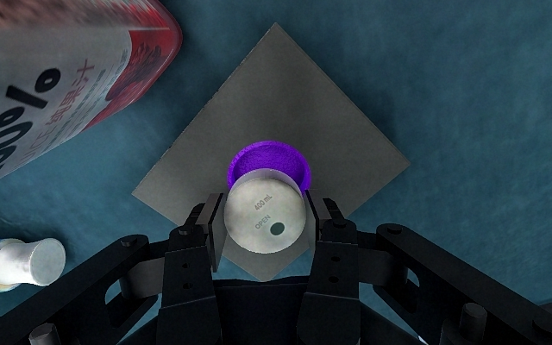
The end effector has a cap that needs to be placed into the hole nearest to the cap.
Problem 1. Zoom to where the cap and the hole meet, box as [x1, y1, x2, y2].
[210, 130, 350, 270]
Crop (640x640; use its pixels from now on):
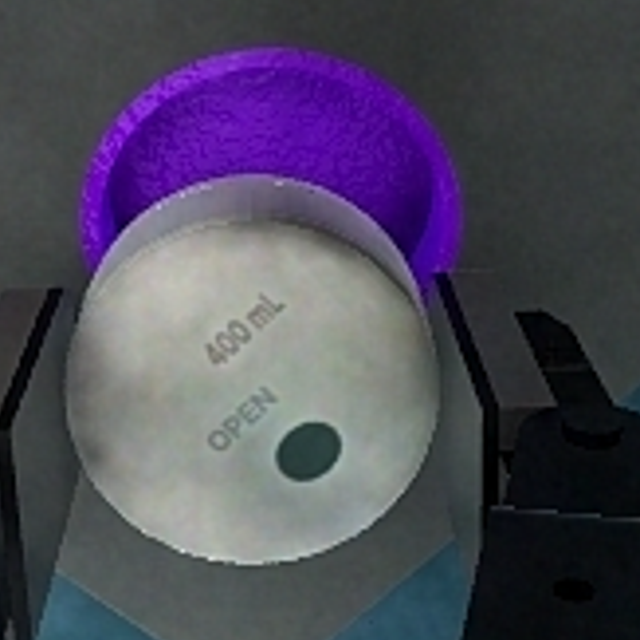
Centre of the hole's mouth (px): [271, 228]
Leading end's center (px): [253, 338]
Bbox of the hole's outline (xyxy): [100, 67, 442, 374]
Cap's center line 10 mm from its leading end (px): [253, 372]
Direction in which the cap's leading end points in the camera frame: [-0.03, -0.28, 0.96]
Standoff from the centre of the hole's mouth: 0.0137 m
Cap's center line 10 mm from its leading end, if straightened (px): [253, 386]
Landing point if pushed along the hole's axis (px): [254, 281]
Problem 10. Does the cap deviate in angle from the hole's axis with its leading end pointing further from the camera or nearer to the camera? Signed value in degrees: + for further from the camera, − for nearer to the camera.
9.5
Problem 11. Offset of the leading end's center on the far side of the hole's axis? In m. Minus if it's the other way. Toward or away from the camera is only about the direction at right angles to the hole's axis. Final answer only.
0.0075
